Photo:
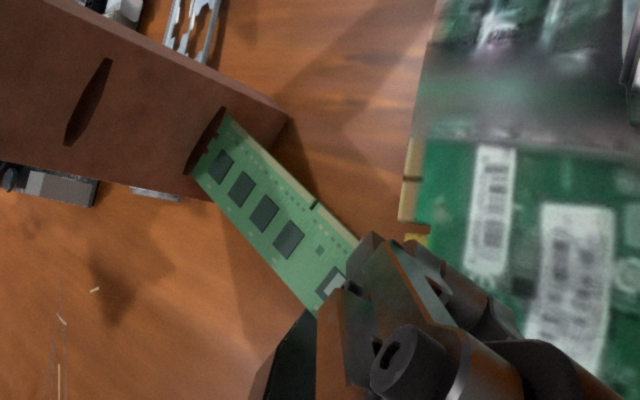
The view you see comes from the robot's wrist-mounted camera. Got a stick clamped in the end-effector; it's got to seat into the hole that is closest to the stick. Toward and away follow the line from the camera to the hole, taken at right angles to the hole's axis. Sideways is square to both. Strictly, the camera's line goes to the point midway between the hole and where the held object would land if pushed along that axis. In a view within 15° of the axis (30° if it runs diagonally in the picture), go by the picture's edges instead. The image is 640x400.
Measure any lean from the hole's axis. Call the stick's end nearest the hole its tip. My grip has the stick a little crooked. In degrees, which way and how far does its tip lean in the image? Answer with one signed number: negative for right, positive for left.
1.5°

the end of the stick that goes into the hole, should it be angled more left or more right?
right

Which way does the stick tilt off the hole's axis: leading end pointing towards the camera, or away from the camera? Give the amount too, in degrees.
8.9° towards

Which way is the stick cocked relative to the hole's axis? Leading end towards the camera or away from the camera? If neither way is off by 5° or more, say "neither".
Towards

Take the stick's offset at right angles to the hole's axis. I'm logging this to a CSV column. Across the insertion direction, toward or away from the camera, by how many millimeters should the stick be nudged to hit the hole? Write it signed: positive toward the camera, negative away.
1.9

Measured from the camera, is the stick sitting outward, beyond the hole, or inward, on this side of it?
Outward
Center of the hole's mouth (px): x=204, y=141
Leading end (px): x=209, y=144
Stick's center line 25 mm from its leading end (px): x=244, y=182
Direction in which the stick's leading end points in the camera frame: [-0.64, -0.63, 0.44]

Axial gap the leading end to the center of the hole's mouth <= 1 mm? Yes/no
Yes
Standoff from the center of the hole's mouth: 0.10 cm
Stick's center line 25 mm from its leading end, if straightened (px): x=238, y=179
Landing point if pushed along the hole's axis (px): x=208, y=143
